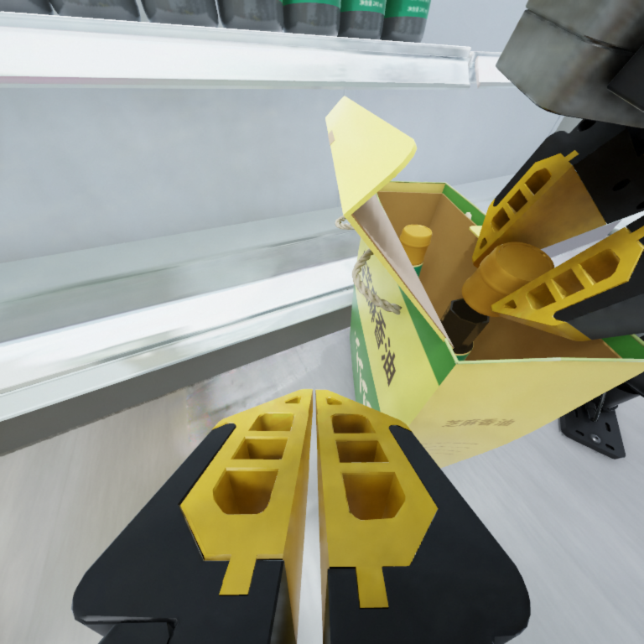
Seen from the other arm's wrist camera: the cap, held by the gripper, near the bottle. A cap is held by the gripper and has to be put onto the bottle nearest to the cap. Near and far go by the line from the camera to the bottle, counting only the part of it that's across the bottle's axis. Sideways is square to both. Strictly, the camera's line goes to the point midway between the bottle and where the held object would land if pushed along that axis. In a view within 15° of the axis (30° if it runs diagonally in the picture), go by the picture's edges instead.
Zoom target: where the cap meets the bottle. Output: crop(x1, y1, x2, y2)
crop(440, 220, 580, 360)
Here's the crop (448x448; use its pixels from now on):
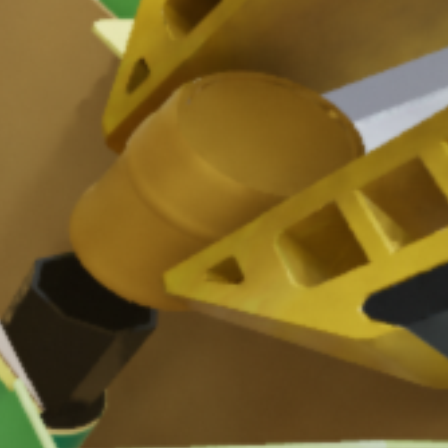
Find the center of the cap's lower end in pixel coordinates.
(151, 243)
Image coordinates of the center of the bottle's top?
(94, 291)
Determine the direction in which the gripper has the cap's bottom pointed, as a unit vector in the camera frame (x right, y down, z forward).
[0.04, 0.48, 0.88]
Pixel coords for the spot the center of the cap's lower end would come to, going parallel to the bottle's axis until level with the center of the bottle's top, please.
(116, 292)
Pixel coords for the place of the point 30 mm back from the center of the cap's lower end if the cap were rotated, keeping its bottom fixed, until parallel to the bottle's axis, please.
(240, 119)
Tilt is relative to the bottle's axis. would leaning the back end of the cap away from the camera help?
yes
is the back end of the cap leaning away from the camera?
no
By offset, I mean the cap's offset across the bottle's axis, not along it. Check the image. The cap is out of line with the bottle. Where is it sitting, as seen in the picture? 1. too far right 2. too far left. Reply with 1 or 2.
1
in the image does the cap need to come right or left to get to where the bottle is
left
